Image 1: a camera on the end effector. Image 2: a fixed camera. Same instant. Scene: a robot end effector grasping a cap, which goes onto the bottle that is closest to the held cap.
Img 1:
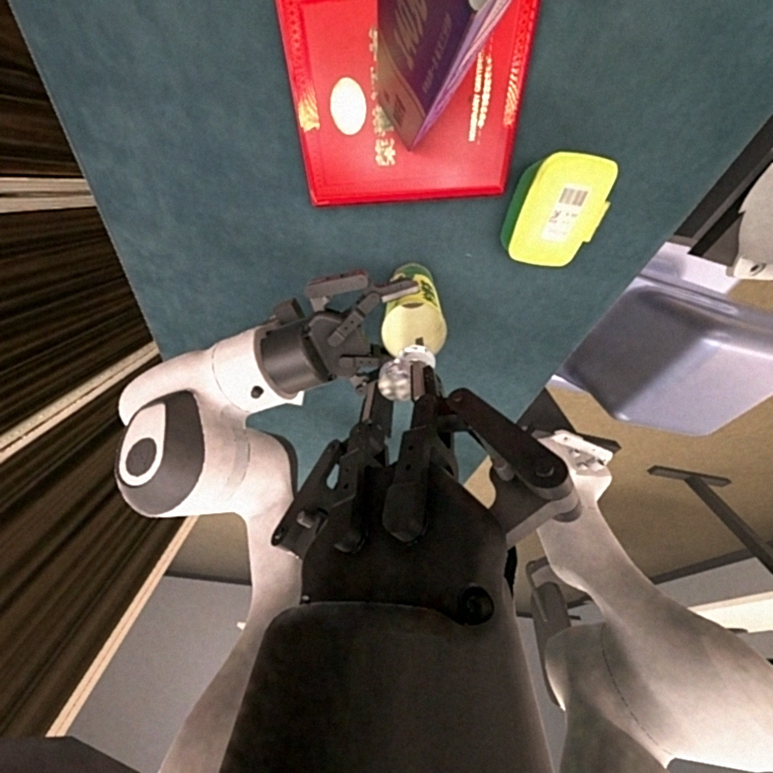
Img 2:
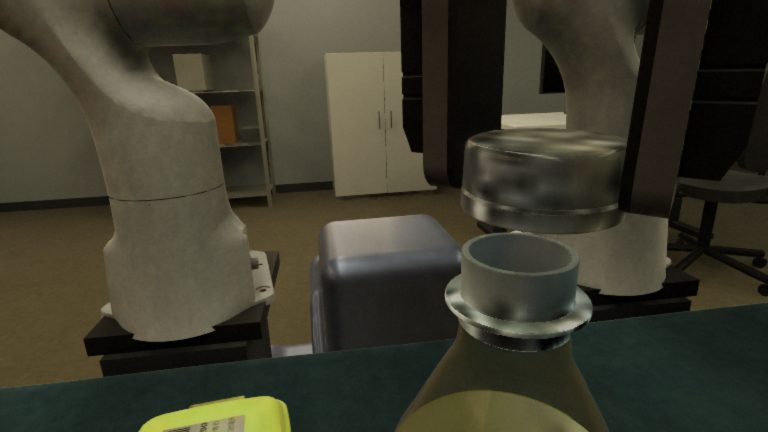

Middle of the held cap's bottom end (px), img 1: (399, 376)
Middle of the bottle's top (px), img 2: (518, 250)
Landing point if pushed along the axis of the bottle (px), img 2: (533, 276)
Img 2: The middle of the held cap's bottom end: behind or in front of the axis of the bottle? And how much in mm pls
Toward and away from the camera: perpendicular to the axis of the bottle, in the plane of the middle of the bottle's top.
In front, 13.2 mm
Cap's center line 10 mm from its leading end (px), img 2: (543, 152)
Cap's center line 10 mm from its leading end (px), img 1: (398, 384)
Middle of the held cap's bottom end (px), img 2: (538, 206)
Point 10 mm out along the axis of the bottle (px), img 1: (415, 379)
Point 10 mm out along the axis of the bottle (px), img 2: (521, 207)
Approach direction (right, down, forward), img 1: [0.05, -0.63, 0.77]
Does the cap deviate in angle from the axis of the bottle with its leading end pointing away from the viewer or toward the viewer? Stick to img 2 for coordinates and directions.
Away
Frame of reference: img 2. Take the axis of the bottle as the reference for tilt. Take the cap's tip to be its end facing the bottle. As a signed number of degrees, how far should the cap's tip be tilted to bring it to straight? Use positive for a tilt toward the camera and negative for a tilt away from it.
+2°
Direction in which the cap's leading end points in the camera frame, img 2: [0.03, 0.94, 0.33]
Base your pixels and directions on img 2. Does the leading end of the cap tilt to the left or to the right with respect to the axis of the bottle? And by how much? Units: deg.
Left, 1°
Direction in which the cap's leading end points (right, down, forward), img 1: [0.09, -0.62, 0.78]
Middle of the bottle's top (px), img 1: (415, 371)
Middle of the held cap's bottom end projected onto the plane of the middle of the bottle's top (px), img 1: (399, 364)
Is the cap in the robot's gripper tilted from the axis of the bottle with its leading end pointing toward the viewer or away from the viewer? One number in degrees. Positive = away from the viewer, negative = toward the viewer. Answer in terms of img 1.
1
